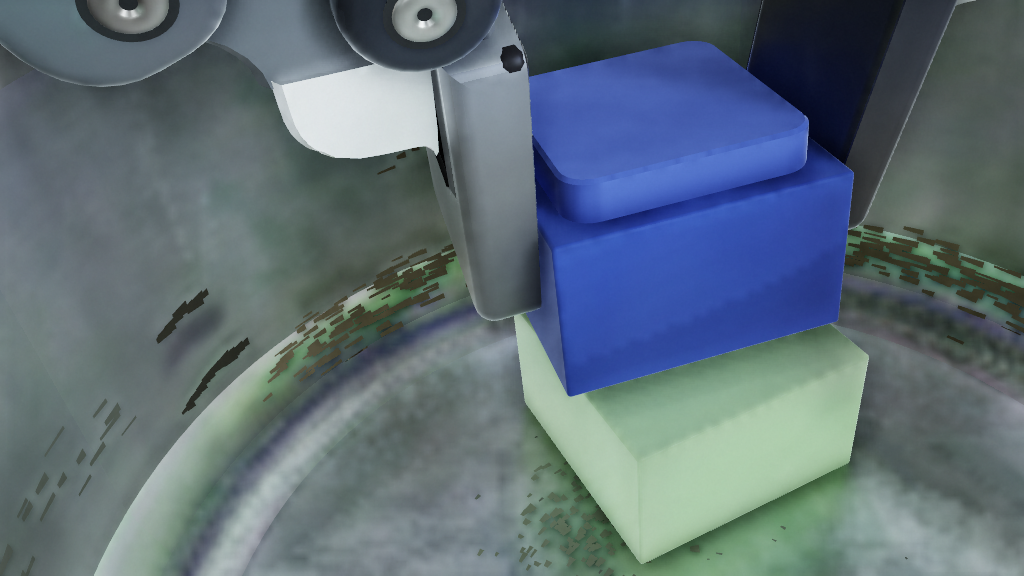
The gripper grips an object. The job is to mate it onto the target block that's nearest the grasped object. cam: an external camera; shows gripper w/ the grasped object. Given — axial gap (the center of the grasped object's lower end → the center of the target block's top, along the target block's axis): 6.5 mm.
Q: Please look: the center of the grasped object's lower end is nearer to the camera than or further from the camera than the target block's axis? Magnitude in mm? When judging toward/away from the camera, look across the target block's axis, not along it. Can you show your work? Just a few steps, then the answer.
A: Bottom at (650, 281), target block at (680, 326)
Gap along the axis ≈ 6.5 mm
Pushed straight on, it lands at (650, 321)
Its miss has a component of 3.9 px further from the camera
Scale that way ≈ 5.41 px/mm
Offset = 3.9 / 5.41 = 0.7 mm
=> Further, 0.7 mm
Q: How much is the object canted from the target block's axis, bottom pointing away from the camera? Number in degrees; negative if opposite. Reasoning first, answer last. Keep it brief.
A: Bottom at (650, 281)
20 mm back along its center line: (644, 132)
If it were straight, that would be at (649, 138)
The difference has a component of 6.5 px further from the camera
At about 4.87 px/mm, that's 6.5 / 4.87 = 1.3 mm
Its top leans asin(1.3 / 20) = 4° that way, so its bottom points nearer to the camera
=> -4
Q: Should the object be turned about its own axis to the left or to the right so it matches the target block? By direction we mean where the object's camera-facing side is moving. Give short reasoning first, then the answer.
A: Across its bottom, its midline runs from (525, 315) to (769, 249)
Matched to the target block, that would run from (533, 327) to (758, 239)
So it's rolled about 9° to the left
=> Right
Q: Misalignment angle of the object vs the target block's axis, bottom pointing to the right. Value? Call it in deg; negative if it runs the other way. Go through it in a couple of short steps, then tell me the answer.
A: Bottom at (650, 281)
20 mm back along its center line: (644, 132)
If it were straight, that would be at (649, 138)
The difference has a component of 5.6 px to the left
At about 9.35 px/mm, that's 5.6 / 9.35 = 0.6 mm
Its top leans asin(0.6 / 20) = 2° that way, so its bottom points to the right
=> 2
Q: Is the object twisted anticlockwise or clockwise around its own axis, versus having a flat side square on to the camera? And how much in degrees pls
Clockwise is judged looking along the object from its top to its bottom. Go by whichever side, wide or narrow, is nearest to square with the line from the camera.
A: Anticlockwise, 21 degrees
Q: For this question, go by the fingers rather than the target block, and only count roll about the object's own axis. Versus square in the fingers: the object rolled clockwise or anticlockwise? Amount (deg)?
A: Anticlockwise, 1 degree
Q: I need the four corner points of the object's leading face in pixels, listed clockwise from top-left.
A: (491, 247), (713, 191), (839, 322), (568, 399)
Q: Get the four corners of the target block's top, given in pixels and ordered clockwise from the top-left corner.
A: (509, 299), (713, 220), (872, 356), (637, 464)
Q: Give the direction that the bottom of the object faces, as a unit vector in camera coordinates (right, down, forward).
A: [0.12, 0.81, 0.58]
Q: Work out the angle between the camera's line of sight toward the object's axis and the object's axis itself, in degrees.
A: 54 degrees
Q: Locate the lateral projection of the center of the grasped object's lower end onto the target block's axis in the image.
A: (681, 286)
